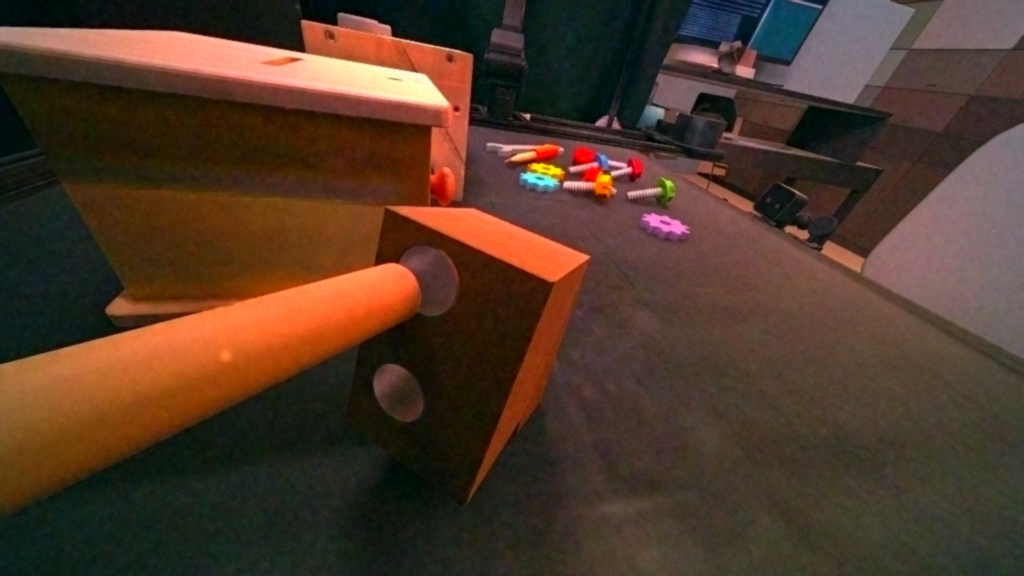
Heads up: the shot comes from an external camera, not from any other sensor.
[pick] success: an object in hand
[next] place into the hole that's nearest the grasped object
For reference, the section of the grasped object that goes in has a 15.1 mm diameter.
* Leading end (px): (402, 289)
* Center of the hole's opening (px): (425, 281)
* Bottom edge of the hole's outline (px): (436, 315)
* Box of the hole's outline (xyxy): [396, 245, 456, 315]
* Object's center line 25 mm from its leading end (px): (307, 326)
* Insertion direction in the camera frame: [0.39, -0.20, 0.90]
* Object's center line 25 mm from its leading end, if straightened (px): (308, 317)
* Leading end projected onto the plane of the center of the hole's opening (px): (406, 288)
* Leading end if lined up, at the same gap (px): (421, 282)
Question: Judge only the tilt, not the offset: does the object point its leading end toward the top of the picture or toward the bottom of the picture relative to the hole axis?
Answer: Up
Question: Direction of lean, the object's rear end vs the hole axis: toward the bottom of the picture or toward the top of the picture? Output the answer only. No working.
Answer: Down
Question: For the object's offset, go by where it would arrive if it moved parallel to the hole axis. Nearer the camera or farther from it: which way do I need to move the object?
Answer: Nearer the camera.
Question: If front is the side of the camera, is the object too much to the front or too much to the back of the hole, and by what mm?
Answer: Too much to the back, 6.6 mm.
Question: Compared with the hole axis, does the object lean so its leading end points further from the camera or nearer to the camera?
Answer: Nearer
